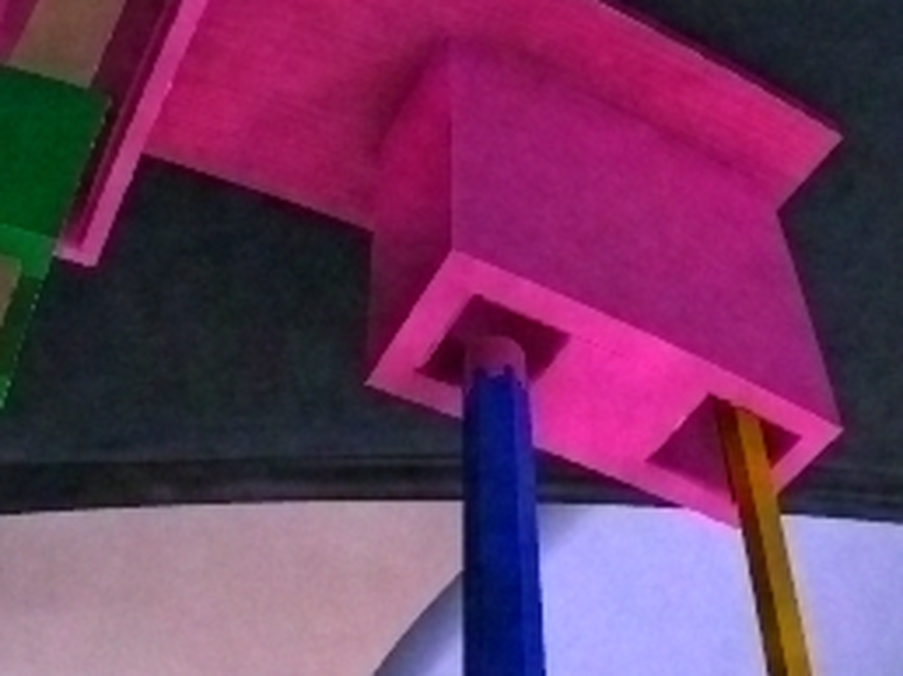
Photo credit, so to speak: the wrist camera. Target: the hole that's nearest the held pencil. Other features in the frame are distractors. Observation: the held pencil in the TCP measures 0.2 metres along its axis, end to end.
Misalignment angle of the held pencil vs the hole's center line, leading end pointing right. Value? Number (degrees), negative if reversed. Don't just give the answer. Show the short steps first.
Leading end at [495, 356]
50 mm back along its center line: [500, 540]
If it were straight, that would be at [504, 562]
The difference has a component of 2.9 px left
At about 6.65 px/mm, that's 2.9 / 6.65 = 0.4 mm
Its tail end leans asin(0.4 / 50) = 0° that way
Final answer: 0
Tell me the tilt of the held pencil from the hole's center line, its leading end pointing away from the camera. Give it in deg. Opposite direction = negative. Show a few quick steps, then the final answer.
If it were straight, the held pencil would be seen about 39° from end-on
It's seen about 34° from end-on
Its tail end leans 39 - 34 = 5° closer to the camera, so its leading end points farther from the camera
Final answer: +5
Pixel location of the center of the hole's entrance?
[492, 352]
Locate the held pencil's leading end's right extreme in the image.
[525, 355]
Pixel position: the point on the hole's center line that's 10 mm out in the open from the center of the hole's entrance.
[494, 388]
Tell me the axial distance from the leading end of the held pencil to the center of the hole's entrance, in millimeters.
1.2
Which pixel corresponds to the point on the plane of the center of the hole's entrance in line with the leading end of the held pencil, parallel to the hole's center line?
[494, 352]
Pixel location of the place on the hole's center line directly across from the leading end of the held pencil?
[492, 357]
